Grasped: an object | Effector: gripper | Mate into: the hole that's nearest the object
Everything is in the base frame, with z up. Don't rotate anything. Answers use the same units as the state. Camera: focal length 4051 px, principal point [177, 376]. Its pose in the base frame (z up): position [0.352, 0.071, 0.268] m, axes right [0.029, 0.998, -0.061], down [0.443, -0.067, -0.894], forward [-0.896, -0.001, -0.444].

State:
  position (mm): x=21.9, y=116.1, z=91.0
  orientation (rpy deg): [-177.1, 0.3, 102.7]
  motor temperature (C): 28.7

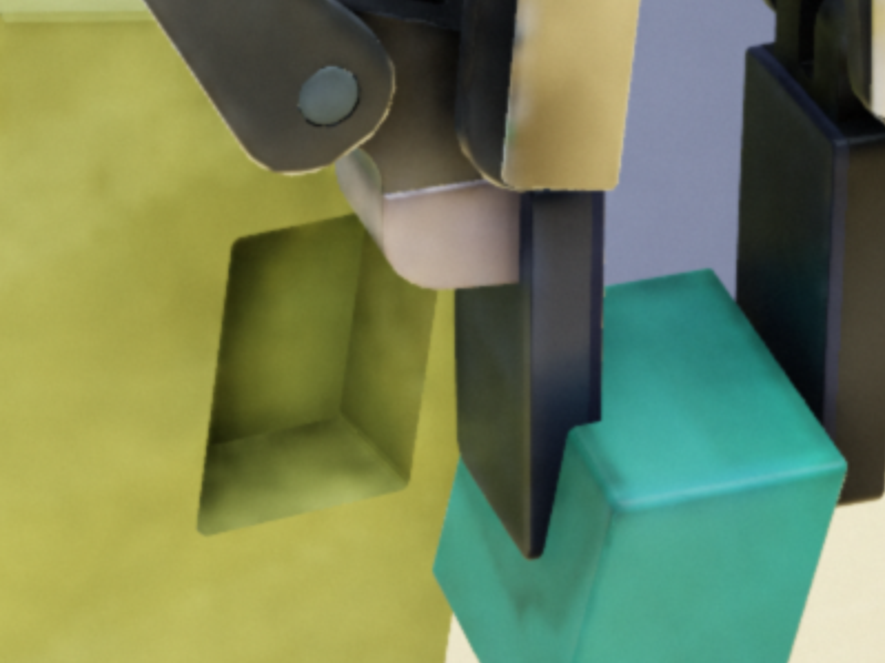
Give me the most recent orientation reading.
[-177.1, 0.3, 102.7]
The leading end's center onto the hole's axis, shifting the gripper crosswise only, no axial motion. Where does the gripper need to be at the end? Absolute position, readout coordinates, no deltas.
x=26.2, y=103.8, z=86.5
